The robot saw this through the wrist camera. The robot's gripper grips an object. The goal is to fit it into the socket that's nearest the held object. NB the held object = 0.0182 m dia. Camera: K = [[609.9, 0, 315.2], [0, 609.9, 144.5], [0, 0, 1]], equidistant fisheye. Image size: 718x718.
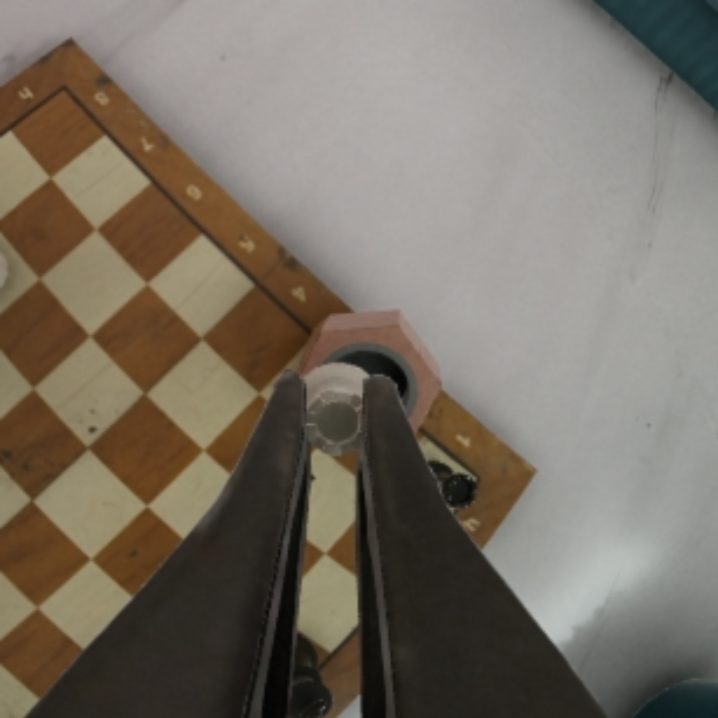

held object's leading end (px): (337, 406)
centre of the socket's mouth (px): (365, 392)
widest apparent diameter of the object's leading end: 90 px
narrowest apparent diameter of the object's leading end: 87 px
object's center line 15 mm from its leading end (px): (337, 415)
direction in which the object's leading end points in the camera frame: [0.03, 0.32, 0.95]
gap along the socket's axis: 36.0 mm
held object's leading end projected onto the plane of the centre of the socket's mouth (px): (352, 358)
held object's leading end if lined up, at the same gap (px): (354, 448)
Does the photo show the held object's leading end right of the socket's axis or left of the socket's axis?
left
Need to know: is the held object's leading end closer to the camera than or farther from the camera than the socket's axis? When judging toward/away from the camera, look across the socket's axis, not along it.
closer
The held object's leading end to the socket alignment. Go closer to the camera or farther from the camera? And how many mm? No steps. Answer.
8.3 mm farther
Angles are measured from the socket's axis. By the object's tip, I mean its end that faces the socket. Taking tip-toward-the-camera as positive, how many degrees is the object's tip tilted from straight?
-16 degrees
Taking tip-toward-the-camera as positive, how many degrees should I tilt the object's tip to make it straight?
16 degrees
